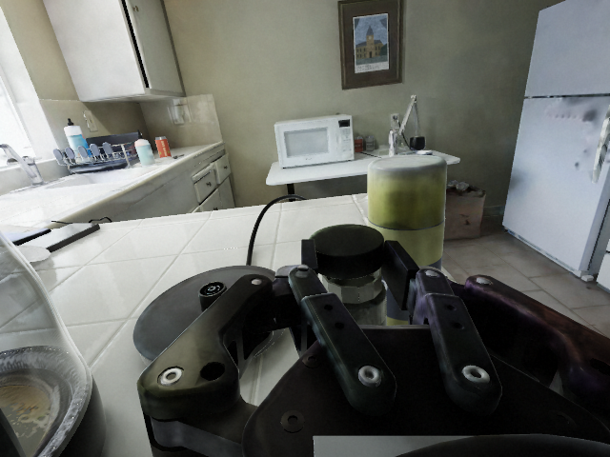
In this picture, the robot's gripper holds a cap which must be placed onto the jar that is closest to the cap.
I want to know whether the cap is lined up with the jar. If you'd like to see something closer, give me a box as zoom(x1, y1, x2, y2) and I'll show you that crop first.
zoom(280, 210, 420, 350)
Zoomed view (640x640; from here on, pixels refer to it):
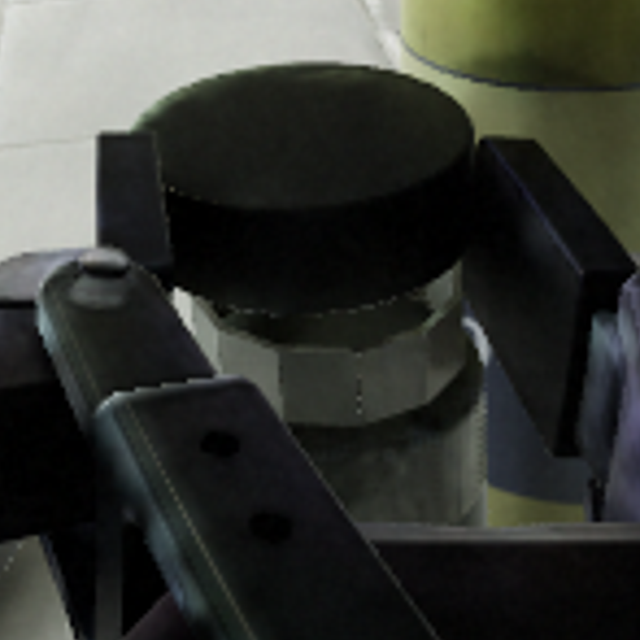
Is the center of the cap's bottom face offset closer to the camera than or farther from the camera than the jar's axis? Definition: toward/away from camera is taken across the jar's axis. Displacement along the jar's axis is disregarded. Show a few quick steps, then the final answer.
Lower end at x=301, y=225, jar at x=326, y=276
Gap along the axis ≈ 13.3 mm
Pushed straight on, it lands at x=307, y=311
Its miss has a component of 33.6 px closer to the camera
Scale that way ≈ 3.85 px/mm
Offset = 33.6 / 3.85 = 8.7 mm
Answer: closer
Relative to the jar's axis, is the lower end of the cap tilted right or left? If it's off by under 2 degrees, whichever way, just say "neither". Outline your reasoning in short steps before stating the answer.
Lower end at x=301, y=225
10 mm back along its center line: x=296, y=157
If it were straight, that would be at x=297, y=156
The difference has a component of 0.2 px left
At about 7.82 px/mm, that's 0.2 / 7.82 = 0.0 mm
Its tail end leans asin(0.0 / 10) = 0° that way
Answer: neither
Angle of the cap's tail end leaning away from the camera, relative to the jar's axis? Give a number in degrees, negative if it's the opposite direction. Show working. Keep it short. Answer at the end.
If it were straight, the cap would be seen about 61° from end-on
It's seen about 60° from end-on
Its tail end leans 61 - 60 = 1° closer to the camera, so its lower end points farther from the camera
Answer: -1
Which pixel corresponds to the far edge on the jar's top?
x=321, y=211
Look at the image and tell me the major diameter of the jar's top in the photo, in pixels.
272
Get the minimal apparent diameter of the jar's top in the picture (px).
141
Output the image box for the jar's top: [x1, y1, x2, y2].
[191, 212, 463, 353]
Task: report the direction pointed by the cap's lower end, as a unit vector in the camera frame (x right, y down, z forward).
[0.12, 0.91, 0.40]
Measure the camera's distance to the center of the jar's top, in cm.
19.5 cm
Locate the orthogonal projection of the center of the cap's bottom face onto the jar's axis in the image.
x=321, y=193
